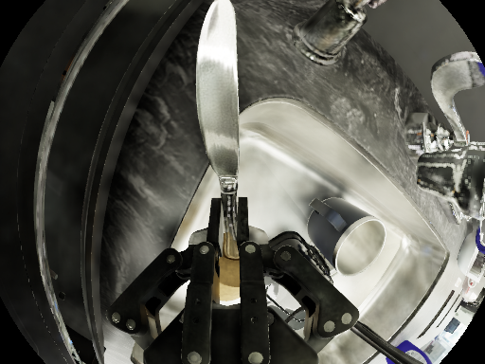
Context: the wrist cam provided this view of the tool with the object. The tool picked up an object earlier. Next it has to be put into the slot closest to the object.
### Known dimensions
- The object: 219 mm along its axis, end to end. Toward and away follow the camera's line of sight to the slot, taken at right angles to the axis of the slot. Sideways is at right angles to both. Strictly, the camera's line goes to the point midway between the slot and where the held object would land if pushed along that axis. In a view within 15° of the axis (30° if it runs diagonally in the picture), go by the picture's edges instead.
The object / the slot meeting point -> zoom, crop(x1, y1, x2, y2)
crop(200, 190, 300, 290)
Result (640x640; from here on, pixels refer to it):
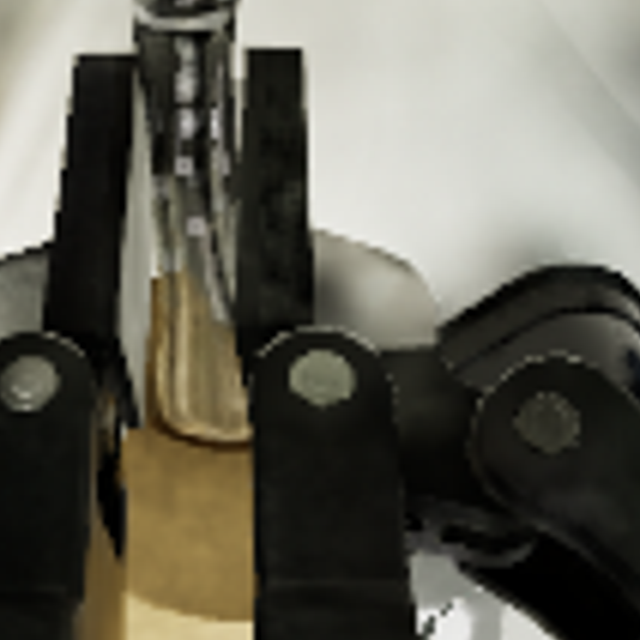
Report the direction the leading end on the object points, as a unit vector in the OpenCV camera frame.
[0.02, 0.74, 0.67]
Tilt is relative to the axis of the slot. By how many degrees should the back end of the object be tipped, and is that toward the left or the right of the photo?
14°, toward the right.
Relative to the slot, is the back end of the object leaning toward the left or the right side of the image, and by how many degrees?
Toward the left side, 14 degrees
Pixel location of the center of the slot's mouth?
x=210, y=433
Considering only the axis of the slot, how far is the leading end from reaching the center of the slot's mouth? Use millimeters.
1.7 mm
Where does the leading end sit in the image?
x=229, y=437
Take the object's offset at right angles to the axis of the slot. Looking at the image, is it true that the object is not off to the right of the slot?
No
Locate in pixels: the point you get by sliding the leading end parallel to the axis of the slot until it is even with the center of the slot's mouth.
x=227, y=442
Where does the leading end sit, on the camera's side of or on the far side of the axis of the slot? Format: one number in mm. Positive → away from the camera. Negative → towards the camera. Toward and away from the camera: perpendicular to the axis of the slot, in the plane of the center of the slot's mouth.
-0.1
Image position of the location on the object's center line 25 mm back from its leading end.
x=222, y=375
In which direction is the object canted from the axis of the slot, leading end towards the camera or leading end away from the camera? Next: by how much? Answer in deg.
16 degrees away
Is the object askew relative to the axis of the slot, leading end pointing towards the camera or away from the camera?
away
